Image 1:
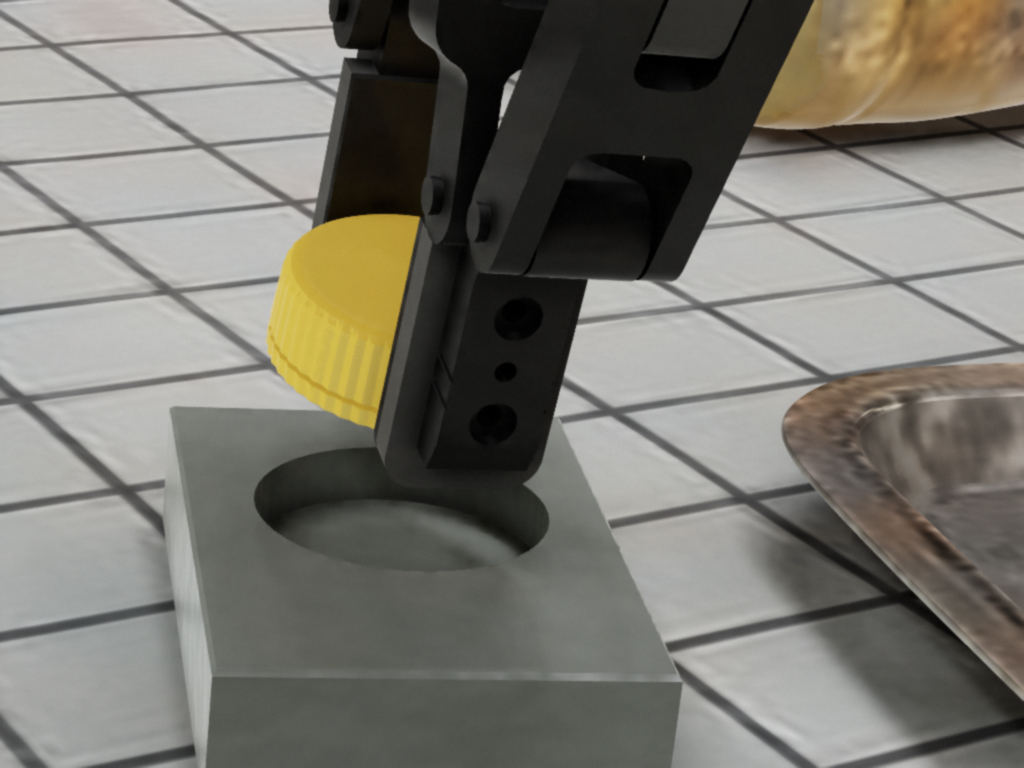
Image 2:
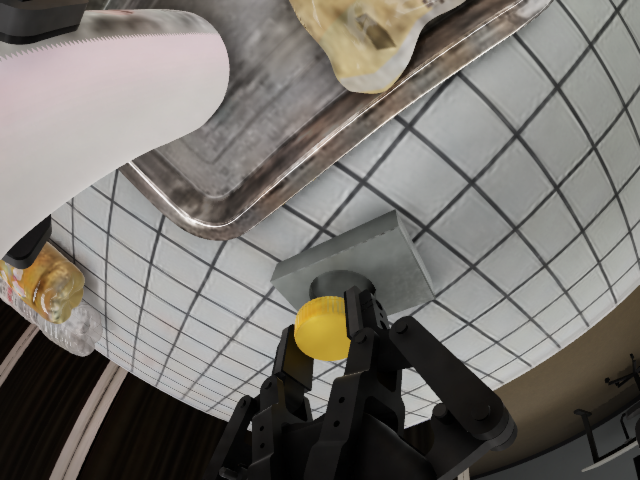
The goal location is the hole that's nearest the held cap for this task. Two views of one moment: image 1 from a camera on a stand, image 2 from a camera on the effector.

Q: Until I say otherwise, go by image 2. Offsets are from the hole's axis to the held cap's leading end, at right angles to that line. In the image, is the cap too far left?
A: Yes
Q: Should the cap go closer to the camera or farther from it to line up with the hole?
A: Closer
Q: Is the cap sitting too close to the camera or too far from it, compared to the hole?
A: Too far
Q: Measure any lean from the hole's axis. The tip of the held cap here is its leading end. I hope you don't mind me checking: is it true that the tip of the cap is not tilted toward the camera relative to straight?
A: Yes
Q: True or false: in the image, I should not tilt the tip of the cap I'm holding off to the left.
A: True
